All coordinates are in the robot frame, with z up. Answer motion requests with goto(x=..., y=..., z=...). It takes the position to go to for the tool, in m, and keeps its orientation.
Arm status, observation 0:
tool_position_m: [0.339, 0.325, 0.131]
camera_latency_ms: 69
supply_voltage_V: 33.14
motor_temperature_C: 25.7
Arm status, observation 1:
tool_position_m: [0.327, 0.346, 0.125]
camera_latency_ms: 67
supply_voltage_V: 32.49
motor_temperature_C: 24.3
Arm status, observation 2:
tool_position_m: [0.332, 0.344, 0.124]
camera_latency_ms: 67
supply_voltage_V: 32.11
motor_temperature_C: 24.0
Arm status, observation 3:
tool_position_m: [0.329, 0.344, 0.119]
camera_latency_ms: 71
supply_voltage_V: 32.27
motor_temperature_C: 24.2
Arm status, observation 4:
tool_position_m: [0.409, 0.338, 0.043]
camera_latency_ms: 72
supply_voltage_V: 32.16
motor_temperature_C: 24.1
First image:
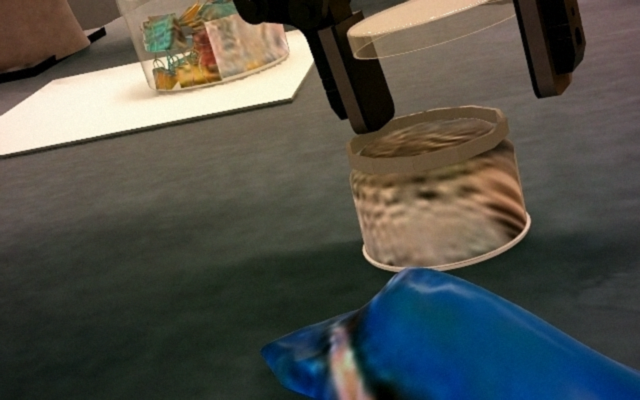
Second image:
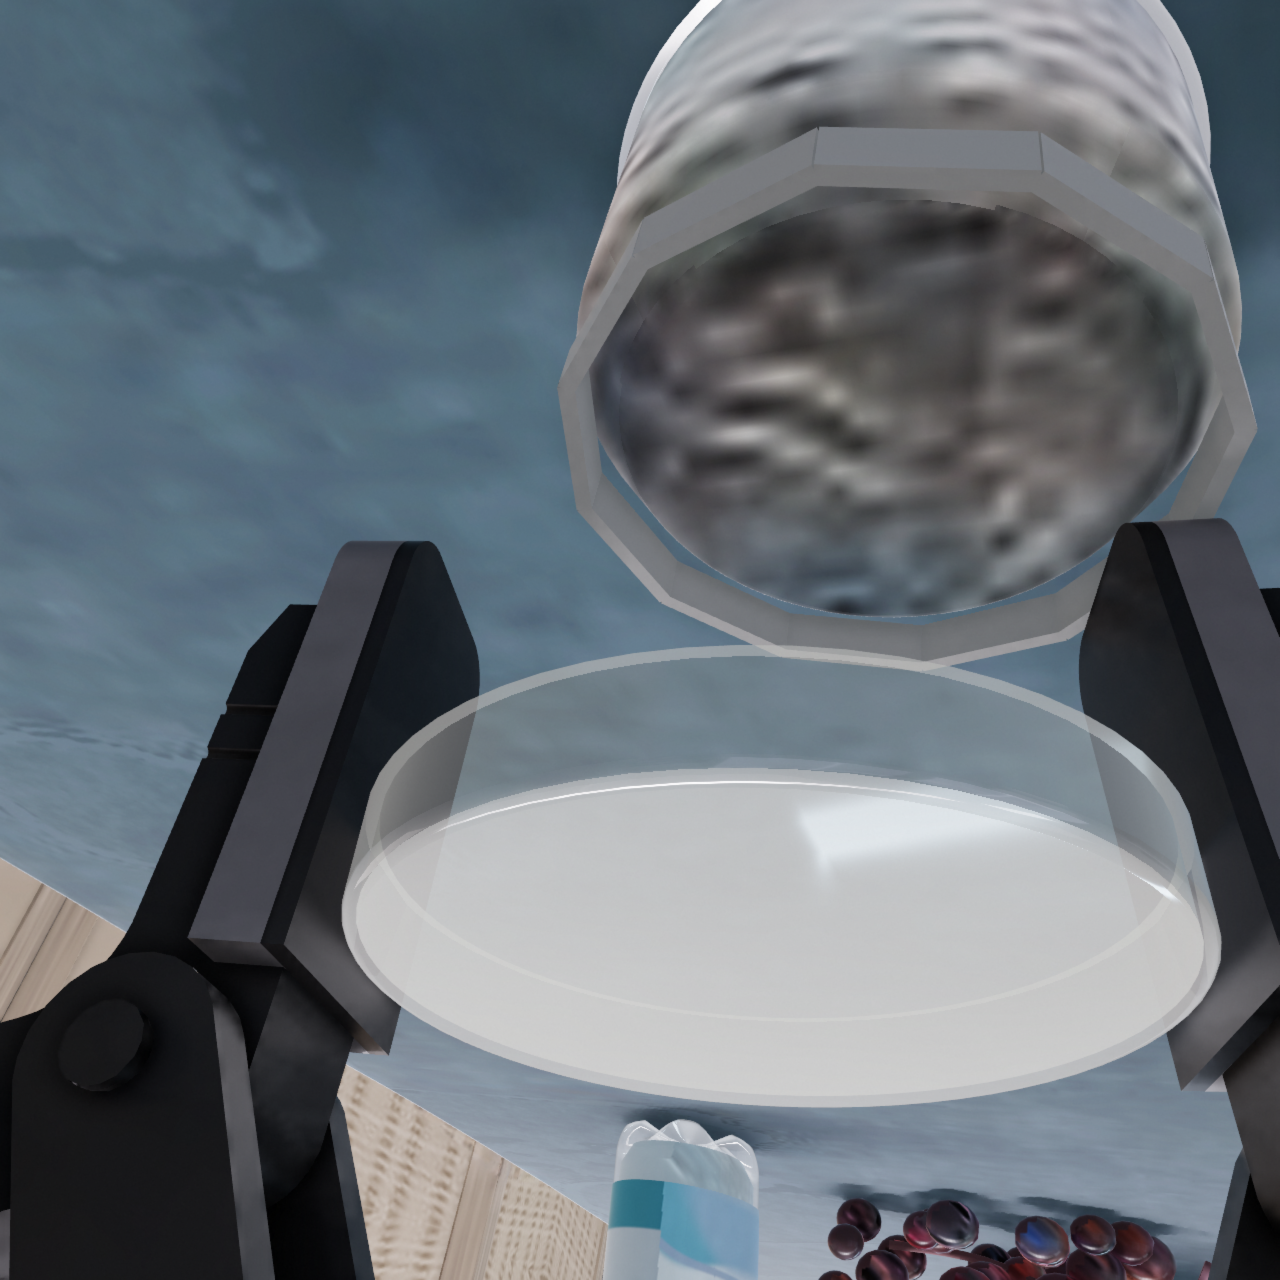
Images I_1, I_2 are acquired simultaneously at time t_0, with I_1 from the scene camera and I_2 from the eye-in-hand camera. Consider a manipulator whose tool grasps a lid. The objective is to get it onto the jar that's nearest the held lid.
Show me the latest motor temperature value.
24.1 C
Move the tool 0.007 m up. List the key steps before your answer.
Now at [0.409, 0.338, 0.043]
Move by [0.000, 0.000, 0.007]
x: 0.409 + 0.000 = 0.409
y: 0.338 + 0.000 = 0.338
z: 0.043 + 0.007 = 0.050
Answer: goto(x=0.409, y=0.338, z=0.050)
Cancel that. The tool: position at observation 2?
[0.332, 0.344, 0.124]
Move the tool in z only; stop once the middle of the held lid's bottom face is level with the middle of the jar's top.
goto(x=0.409, y=0.338, z=0.014)
